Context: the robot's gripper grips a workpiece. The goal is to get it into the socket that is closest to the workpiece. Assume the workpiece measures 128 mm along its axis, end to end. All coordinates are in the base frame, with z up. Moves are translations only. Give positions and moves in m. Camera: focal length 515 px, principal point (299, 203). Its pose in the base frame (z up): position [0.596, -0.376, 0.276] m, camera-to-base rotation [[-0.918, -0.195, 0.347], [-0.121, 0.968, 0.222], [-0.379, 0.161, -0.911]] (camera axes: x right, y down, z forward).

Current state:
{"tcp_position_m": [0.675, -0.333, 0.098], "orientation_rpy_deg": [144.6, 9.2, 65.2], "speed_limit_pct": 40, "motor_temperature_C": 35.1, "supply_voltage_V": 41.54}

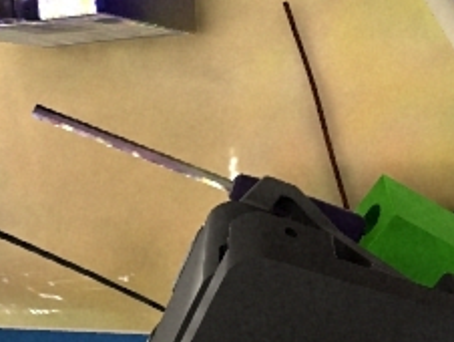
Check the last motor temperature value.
35.1 C
